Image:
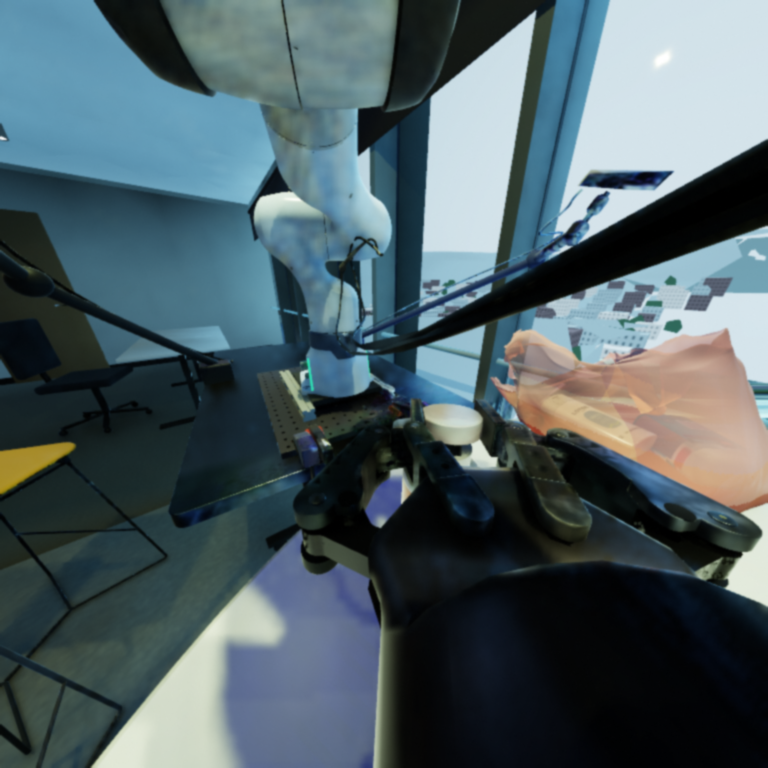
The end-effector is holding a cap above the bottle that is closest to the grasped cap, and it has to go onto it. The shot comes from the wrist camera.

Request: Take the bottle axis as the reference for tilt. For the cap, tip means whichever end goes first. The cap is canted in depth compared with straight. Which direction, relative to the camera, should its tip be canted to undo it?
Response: Away from the camera
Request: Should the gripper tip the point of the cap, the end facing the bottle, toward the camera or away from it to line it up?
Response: Away from it
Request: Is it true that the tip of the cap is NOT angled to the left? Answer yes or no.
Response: yes
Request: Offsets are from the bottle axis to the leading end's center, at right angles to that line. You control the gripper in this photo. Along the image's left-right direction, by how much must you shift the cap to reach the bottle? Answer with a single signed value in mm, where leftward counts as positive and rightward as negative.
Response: +1.1 mm
